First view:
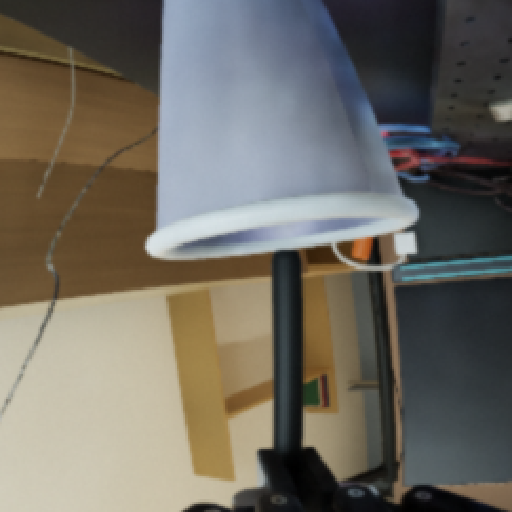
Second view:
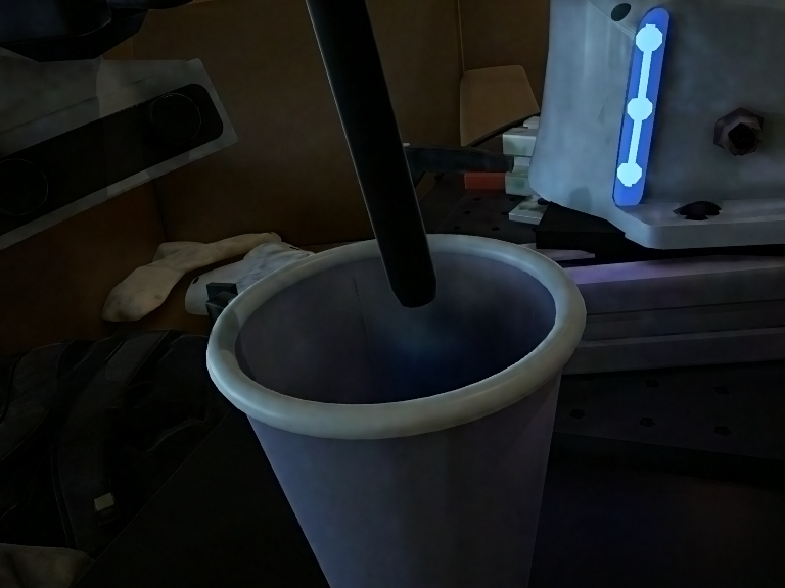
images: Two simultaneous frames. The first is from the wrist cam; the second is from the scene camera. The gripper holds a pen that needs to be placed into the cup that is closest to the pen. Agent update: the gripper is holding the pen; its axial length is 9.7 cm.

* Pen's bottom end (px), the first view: [285, 251]
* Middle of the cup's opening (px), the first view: [284, 239]
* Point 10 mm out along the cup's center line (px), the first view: [288, 269]
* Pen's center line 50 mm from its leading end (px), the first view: [288, 396]
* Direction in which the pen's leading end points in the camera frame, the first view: [-0.02, -1.00, -0.08]
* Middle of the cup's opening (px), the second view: [391, 303]
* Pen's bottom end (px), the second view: [418, 297]
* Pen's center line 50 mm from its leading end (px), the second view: [359, 83]
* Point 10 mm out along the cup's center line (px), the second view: [385, 265]
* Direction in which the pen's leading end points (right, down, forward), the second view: [0.25, 0.84, 0.48]
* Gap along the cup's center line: 3.2 mm
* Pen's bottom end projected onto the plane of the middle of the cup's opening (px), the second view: [419, 309]
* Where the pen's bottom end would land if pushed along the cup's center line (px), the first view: [284, 242]
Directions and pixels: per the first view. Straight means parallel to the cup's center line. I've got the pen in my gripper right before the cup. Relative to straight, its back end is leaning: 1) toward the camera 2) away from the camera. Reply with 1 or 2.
1
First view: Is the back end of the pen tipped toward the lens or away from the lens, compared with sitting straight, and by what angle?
Toward the lens, 4°
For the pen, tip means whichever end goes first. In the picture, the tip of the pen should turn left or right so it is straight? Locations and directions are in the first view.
left
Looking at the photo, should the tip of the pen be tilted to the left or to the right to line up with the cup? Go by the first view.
To the left.
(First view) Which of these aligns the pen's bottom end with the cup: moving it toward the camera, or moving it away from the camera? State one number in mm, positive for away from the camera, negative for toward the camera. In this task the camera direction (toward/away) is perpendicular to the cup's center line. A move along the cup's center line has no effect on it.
-8.0
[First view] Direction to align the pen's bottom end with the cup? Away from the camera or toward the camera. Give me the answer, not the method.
Toward
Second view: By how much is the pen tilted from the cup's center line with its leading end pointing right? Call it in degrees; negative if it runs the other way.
7
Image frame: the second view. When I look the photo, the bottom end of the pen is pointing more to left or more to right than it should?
right
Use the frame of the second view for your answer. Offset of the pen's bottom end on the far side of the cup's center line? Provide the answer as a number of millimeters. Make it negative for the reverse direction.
-4.9
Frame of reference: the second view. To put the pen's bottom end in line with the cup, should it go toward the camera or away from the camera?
Away
